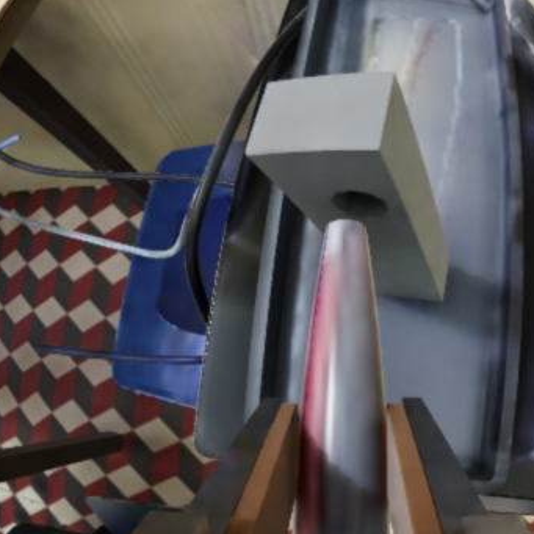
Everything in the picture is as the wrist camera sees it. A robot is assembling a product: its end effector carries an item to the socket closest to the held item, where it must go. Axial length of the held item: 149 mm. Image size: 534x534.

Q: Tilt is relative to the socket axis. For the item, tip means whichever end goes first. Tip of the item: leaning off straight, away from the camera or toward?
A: Away

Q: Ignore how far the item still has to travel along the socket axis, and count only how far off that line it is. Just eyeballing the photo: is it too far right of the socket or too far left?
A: It's too far left.

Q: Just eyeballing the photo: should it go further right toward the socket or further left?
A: It should go further right.

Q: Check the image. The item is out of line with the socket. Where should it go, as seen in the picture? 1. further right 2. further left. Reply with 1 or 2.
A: 1

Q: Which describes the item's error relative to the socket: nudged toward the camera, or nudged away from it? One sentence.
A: It's nudged toward the camera.

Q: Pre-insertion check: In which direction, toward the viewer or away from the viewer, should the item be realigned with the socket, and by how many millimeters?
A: Away from the viewer, 3 mm

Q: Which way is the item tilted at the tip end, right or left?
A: Left
